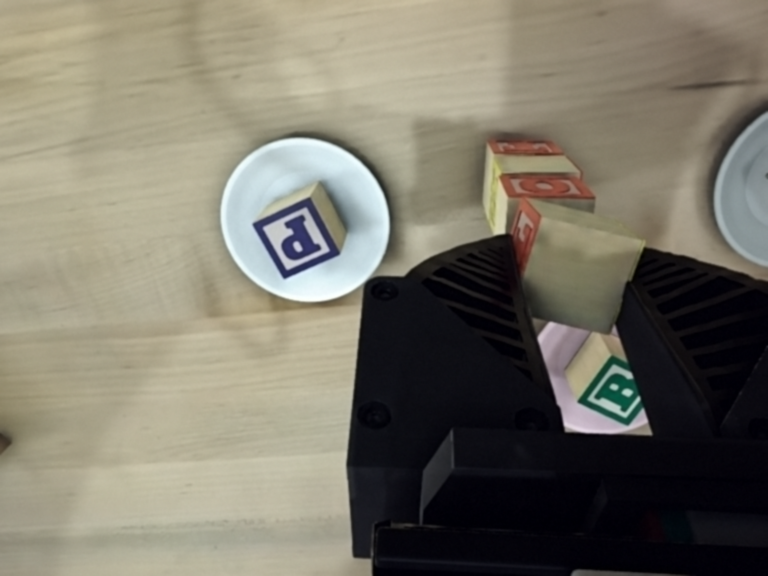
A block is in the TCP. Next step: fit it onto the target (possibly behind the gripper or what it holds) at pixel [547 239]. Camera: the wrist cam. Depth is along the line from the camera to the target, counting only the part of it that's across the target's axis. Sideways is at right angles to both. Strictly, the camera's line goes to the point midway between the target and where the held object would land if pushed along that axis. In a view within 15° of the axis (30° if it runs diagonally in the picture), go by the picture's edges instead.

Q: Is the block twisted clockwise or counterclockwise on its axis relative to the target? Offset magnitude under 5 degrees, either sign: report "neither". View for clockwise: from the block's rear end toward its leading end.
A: Clockwise

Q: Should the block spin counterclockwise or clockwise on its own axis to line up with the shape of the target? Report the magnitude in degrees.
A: Counterclockwise, 13 degrees

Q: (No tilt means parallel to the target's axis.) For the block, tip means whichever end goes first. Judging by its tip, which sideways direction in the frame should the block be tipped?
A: Right

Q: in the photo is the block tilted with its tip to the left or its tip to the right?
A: left

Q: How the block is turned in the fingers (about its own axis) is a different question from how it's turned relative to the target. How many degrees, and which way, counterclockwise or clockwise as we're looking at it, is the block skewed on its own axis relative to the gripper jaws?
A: 12 degrees clockwise

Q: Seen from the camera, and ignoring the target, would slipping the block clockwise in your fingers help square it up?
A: No

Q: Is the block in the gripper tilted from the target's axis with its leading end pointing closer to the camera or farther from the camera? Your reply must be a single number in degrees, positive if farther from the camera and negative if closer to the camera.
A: 4
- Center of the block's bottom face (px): (553, 250)
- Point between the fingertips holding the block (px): (561, 238)
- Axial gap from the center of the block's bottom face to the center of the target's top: 11.8 mm
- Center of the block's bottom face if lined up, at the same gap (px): (553, 251)
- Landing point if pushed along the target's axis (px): (547, 238)
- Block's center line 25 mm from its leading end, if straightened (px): (570, 280)
